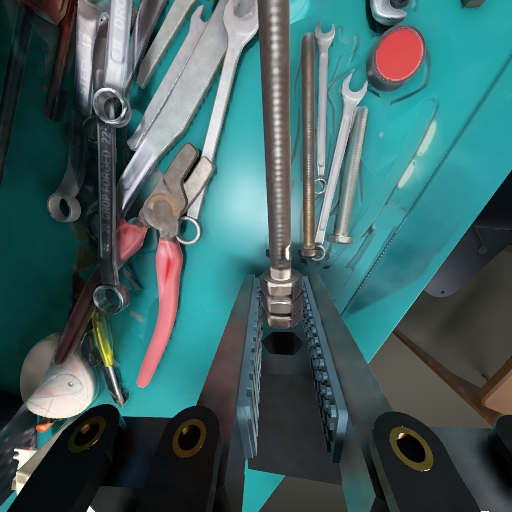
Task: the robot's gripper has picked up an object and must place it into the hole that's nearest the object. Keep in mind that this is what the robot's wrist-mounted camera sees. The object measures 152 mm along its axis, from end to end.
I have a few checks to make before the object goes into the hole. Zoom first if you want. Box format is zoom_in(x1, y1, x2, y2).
zoom_in(170, 110, 460, 400)
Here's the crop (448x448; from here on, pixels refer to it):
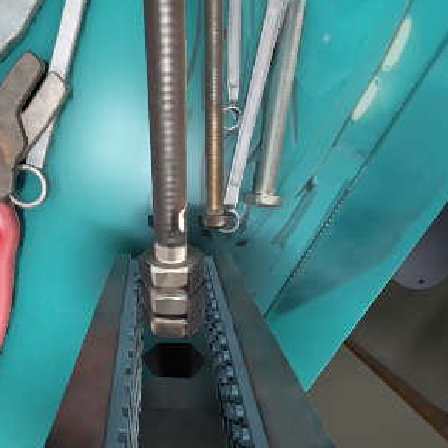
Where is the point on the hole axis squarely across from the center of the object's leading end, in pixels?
(172, 319)
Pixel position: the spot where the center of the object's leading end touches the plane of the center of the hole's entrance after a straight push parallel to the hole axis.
(174, 358)
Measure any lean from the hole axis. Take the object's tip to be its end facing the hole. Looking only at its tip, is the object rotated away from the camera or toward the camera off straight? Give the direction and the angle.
Away from the camera, 11°
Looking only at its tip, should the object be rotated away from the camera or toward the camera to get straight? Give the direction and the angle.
Toward the camera, 11°
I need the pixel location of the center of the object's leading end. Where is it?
(173, 319)
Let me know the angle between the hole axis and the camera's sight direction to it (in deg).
56°
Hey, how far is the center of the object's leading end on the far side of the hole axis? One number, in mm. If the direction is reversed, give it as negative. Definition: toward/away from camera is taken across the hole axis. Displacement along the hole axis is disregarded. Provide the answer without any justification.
0.0
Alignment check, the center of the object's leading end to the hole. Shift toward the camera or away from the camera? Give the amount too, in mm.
0.0 mm
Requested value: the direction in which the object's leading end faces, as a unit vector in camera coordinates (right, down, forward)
[0.07, 0.91, 0.40]
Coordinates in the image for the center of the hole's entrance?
(173, 358)
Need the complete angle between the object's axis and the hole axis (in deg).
11°
